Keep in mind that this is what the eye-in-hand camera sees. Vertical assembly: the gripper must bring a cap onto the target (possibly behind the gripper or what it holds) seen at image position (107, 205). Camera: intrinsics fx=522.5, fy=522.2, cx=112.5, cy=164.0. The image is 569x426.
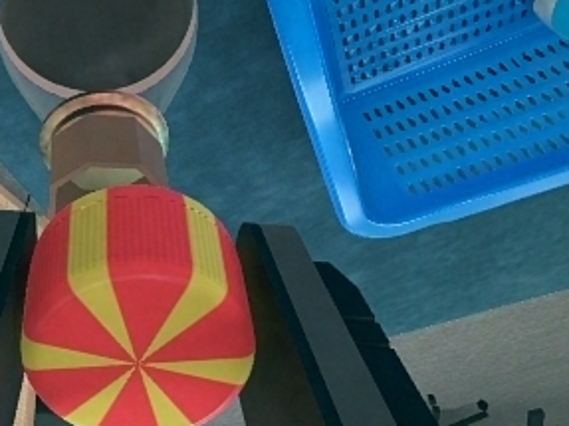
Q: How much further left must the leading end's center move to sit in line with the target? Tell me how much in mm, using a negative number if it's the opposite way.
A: +3.7
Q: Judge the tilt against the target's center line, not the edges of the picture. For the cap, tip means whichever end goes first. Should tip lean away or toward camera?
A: toward
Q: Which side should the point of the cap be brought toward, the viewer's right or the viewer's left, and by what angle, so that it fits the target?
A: The viewer's left, 2°
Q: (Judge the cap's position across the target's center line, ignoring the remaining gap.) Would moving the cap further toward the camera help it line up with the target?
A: No
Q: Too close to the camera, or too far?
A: Too close.
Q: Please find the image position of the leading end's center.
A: [134, 275]
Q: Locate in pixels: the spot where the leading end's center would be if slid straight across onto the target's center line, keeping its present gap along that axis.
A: [114, 319]
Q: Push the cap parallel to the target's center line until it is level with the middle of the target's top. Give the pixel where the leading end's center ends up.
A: [122, 159]
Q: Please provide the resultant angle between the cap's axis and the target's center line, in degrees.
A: 20°
